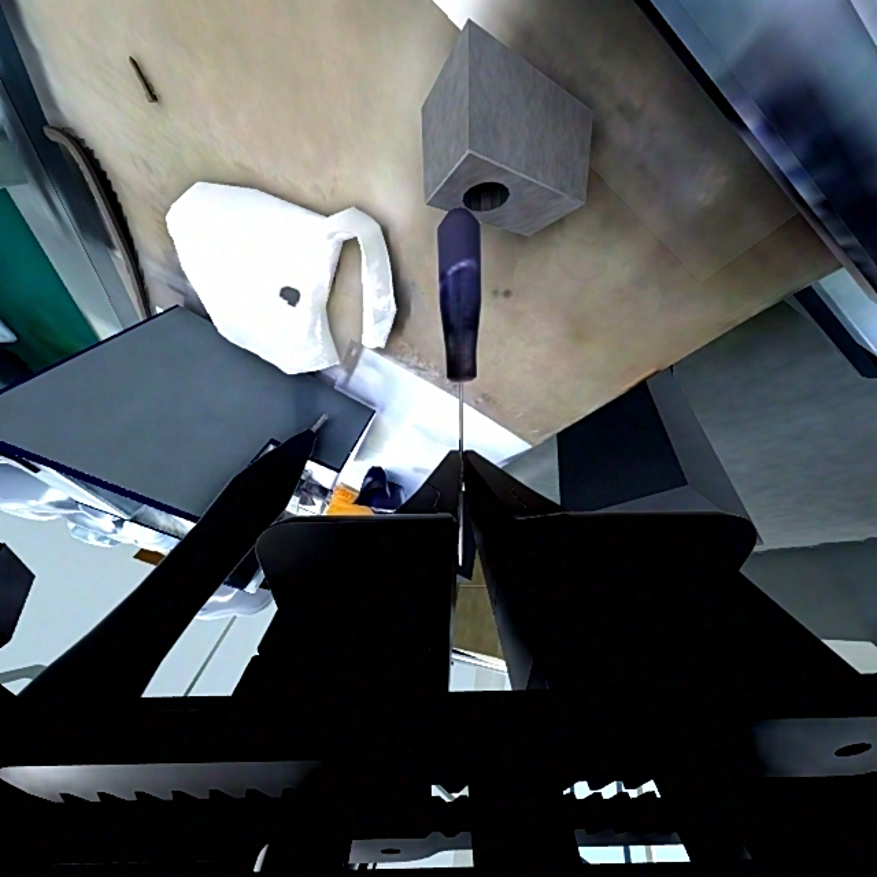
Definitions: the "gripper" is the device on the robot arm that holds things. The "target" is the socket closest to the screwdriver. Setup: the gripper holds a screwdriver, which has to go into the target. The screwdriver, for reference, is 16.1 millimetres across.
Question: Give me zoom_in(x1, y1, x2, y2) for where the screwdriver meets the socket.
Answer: zoom_in(290, 50, 610, 370)
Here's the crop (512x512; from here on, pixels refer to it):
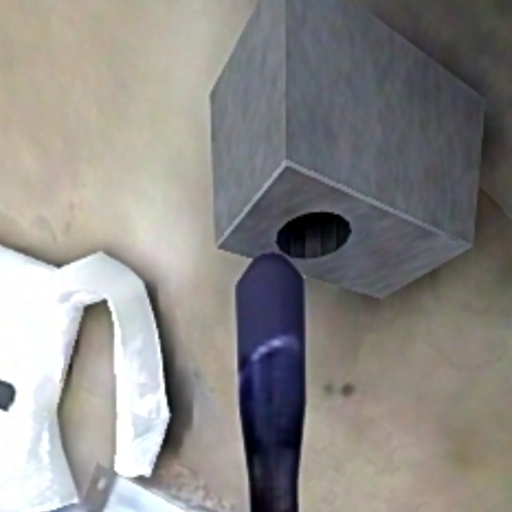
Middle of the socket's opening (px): (313, 237)
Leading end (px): (269, 267)
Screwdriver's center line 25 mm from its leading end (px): (271, 388)
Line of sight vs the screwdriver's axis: 59.9°
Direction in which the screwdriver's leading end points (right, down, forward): [-0.03, -0.99, -0.16]
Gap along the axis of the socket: 6.6 mm
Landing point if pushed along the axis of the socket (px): (269, 232)
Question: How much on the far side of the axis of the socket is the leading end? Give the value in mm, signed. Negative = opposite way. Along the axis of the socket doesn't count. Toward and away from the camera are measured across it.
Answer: -3.5
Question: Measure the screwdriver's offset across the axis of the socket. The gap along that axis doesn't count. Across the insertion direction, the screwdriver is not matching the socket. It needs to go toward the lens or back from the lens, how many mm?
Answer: Back from the lens, 3.5 mm.
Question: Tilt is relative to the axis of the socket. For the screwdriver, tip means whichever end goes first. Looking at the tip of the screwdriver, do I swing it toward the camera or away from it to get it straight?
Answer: Toward
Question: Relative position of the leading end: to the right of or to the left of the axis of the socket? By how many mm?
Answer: Left, 9.5 mm
